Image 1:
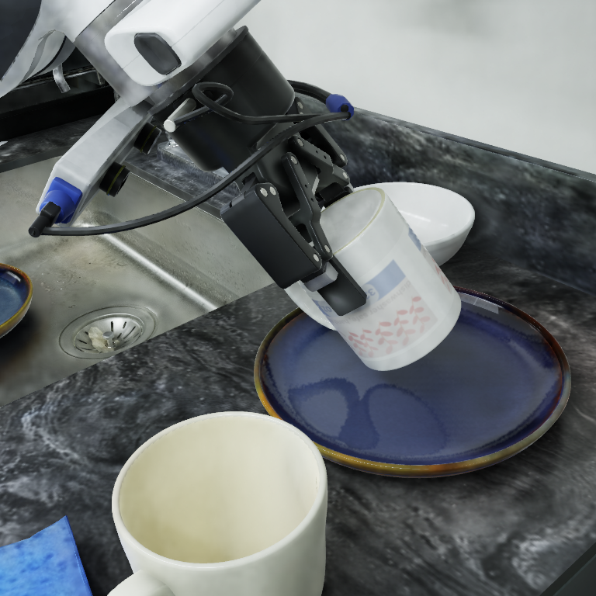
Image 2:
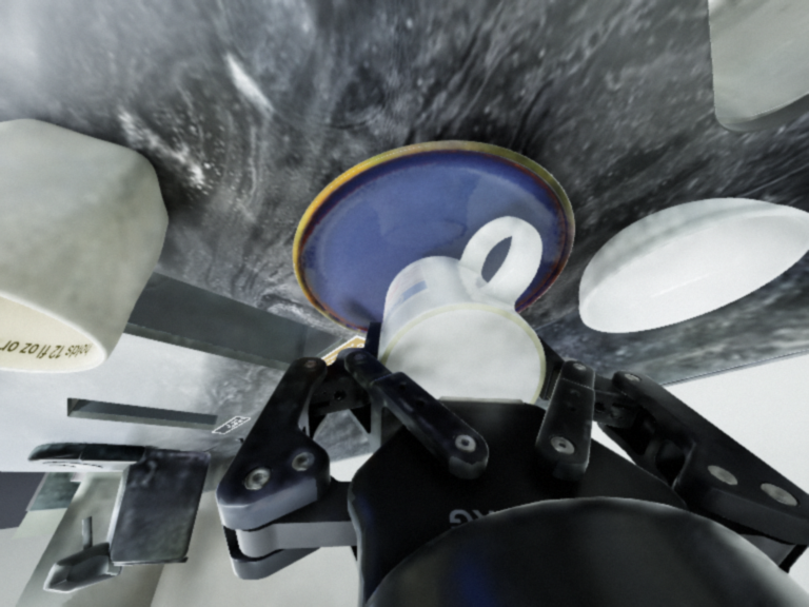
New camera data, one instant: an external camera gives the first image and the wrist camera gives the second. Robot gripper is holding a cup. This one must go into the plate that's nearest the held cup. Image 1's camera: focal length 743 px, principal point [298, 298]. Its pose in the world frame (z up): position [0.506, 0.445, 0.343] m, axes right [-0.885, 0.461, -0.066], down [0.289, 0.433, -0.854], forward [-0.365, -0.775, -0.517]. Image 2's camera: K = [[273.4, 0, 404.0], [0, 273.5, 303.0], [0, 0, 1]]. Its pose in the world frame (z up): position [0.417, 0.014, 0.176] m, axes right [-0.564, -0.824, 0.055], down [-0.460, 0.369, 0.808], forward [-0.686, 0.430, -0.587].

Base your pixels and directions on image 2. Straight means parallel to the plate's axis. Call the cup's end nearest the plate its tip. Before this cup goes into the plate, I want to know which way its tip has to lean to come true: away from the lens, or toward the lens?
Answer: Toward the lens
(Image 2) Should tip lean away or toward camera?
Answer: toward
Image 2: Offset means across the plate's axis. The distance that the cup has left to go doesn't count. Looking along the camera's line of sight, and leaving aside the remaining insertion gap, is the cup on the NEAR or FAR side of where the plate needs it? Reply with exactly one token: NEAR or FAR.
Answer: FAR
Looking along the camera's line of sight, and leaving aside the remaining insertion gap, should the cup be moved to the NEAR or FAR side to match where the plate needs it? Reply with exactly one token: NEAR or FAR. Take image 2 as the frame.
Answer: NEAR
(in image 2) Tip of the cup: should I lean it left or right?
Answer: Right.
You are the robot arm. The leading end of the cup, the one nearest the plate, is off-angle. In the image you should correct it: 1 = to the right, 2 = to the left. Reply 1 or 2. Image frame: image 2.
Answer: 1
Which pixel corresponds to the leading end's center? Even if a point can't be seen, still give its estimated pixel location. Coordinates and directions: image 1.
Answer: [410, 328]
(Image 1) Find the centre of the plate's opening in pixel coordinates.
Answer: [407, 358]
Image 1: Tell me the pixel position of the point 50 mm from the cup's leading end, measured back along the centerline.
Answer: [371, 277]
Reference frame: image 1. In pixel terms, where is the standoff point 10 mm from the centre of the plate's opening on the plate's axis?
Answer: [408, 346]
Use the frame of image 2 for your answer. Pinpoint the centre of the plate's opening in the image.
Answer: [431, 281]
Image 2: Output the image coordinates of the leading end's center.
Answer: [436, 306]
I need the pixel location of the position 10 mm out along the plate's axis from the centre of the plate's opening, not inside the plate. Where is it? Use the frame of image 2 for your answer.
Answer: [432, 290]
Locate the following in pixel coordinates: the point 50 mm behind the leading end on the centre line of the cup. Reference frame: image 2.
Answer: [446, 336]
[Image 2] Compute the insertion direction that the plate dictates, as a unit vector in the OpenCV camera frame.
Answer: [-0.06, -0.81, 0.59]
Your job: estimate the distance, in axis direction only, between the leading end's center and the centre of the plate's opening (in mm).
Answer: 24.8 mm
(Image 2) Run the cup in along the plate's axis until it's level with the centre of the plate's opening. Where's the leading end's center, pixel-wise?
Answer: [432, 282]
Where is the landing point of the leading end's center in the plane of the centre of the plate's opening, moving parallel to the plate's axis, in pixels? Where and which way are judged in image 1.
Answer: [410, 357]
